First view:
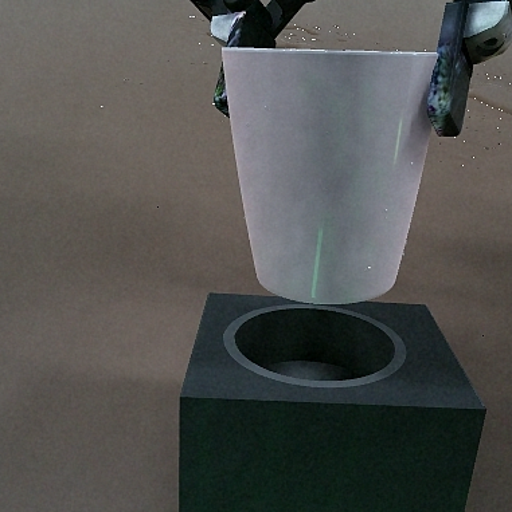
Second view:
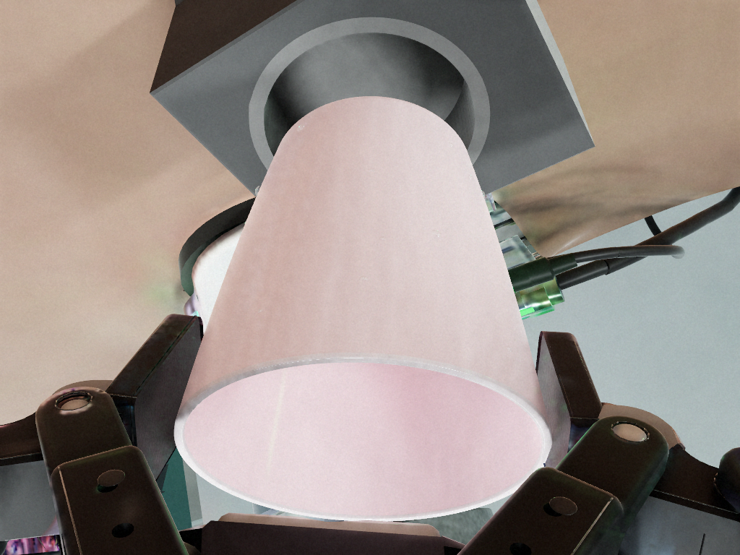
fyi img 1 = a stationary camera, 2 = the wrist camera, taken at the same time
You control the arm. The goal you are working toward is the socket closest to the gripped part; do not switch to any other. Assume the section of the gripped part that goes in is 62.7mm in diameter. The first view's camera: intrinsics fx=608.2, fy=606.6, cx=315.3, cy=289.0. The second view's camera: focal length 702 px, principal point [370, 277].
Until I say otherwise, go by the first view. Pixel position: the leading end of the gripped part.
[325, 280]
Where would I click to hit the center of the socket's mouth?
[314, 340]
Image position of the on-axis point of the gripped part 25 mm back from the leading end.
[327, 218]
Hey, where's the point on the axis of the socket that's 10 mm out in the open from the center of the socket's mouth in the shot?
[317, 317]
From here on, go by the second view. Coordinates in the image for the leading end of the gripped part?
[372, 171]
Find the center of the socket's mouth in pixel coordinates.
[369, 129]
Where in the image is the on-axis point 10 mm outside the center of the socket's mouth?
[370, 150]
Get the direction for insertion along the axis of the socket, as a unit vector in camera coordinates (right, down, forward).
[-0.03, -0.76, 0.65]
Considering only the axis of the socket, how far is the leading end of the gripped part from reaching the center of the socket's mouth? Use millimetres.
24.9 mm
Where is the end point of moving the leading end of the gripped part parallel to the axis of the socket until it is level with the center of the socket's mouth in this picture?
[370, 117]
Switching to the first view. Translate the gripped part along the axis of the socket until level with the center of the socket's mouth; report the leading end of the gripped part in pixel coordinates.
[320, 336]
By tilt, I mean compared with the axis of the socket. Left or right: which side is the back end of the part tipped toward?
Left
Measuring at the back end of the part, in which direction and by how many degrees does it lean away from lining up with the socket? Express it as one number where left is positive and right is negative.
+4°
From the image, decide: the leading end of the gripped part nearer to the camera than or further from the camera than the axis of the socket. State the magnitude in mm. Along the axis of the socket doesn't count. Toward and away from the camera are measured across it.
further, 3.9 mm
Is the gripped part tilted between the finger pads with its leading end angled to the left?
yes
